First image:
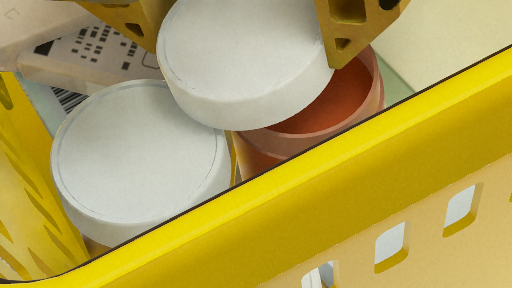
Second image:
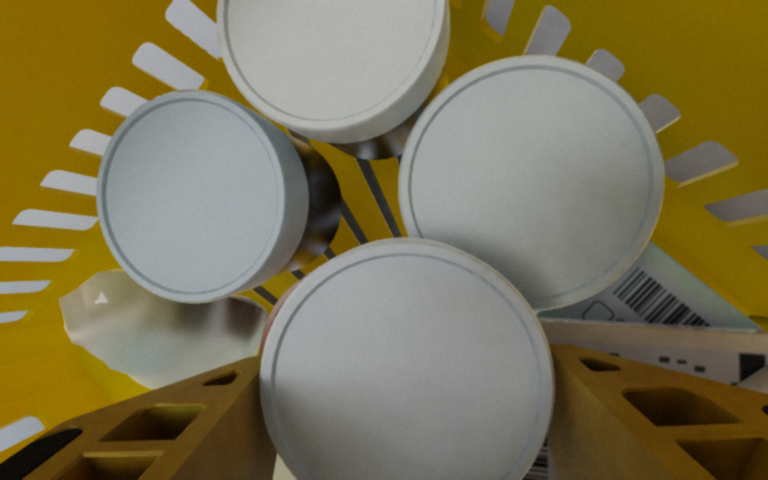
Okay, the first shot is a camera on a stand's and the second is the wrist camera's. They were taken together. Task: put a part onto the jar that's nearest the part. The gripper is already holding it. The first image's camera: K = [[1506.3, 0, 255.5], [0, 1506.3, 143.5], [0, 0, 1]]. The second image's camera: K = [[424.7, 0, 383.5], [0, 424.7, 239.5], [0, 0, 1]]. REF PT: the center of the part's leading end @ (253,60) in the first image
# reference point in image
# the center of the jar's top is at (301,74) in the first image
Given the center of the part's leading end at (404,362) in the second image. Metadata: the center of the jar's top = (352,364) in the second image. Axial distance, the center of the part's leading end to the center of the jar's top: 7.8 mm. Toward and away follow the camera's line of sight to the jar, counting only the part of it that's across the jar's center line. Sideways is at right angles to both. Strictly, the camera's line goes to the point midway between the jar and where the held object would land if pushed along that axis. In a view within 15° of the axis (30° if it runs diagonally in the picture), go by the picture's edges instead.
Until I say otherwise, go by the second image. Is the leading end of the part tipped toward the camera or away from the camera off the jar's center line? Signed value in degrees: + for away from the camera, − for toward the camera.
4

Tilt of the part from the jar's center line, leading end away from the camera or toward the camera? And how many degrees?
away, 4 degrees

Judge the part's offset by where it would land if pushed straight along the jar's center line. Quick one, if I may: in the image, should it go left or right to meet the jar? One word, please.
left

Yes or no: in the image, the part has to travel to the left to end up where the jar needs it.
Yes

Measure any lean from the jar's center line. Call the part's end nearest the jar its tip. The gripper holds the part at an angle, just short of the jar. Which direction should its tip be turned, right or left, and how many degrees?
Right, 6 degrees

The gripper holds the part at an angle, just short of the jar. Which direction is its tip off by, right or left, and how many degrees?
Left, 6 degrees

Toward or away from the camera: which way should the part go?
Away from the camera
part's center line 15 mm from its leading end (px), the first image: (241,29)
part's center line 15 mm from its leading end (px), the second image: (404,389)
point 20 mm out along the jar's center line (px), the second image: (326,398)
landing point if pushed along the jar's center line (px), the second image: (409,351)
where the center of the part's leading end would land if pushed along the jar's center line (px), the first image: (256,75)

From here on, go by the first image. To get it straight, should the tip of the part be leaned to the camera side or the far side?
Lean it 3° to the far side.

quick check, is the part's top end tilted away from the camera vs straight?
yes

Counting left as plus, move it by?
-14.0 mm

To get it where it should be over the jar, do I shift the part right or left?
right
